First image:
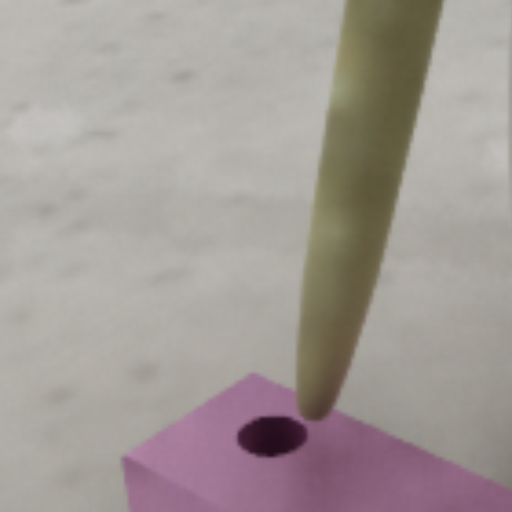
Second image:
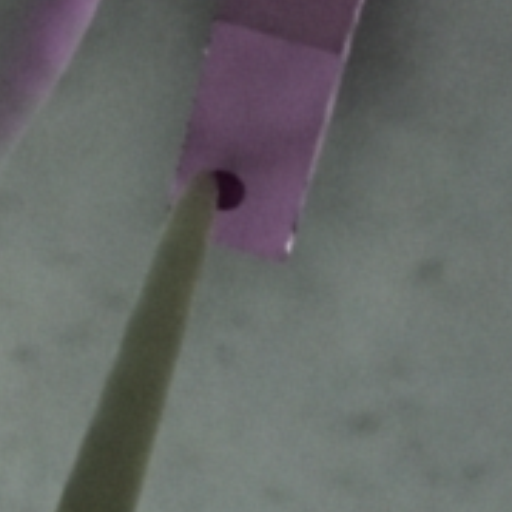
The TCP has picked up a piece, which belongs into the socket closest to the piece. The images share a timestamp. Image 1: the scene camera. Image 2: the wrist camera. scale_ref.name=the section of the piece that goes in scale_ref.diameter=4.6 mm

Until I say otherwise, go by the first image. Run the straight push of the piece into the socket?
Not yet. Tilt the piece's back end 10 degrees left and 14 degrees farther from the camera, pivoting on its leading end. Shift the piece 3.1 mm left. Then push it straight in.
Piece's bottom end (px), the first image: [312, 414]
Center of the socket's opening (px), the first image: [272, 435]
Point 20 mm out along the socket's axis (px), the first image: [250, 216]
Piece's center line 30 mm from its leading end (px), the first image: [371, 115]
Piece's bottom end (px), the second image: [205, 177]
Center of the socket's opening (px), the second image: [222, 190]
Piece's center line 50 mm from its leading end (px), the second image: [155, 329]
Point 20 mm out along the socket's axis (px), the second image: [185, 289]
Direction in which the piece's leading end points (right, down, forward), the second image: [0.05, -0.18, 0.98]
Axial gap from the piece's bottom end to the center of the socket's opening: 1.9 mm
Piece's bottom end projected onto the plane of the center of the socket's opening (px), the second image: [208, 168]
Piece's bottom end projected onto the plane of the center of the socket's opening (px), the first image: [314, 433]
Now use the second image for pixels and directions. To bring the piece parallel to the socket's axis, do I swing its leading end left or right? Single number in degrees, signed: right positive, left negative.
1
